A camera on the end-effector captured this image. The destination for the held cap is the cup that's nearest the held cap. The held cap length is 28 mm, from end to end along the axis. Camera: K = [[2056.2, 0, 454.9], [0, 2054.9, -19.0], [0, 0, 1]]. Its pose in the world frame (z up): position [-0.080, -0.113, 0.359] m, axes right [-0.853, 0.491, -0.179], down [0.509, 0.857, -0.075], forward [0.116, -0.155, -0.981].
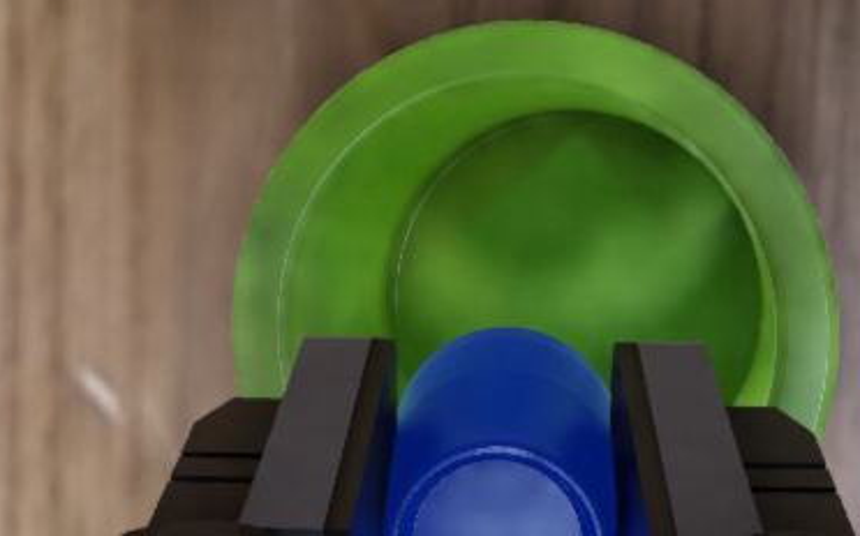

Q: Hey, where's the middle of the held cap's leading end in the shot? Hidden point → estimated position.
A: [507, 435]
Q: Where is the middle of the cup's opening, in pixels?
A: [526, 327]
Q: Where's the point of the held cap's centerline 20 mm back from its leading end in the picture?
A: [500, 515]
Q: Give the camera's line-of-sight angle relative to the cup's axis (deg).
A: 10°
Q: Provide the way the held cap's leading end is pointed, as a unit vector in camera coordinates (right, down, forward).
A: [0.05, -0.07, 1.00]
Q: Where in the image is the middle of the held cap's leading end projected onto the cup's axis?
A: [521, 329]
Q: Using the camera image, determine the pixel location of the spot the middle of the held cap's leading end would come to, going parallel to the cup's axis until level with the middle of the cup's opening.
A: [512, 431]
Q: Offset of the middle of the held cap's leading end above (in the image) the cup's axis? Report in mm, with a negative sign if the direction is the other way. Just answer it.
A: -8.7
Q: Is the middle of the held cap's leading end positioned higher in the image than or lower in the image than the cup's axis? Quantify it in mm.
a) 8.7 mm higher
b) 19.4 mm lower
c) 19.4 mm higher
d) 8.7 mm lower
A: d
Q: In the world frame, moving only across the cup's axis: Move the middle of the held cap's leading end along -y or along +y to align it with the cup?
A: -y
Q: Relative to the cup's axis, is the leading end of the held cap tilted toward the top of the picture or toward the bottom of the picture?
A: Up
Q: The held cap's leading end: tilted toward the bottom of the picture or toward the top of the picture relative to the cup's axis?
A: Up
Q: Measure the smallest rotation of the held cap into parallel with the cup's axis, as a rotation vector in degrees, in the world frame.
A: [11, 2, 0]
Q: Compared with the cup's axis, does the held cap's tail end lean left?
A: No
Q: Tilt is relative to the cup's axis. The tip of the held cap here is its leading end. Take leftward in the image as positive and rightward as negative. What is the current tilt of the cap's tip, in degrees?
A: 7°
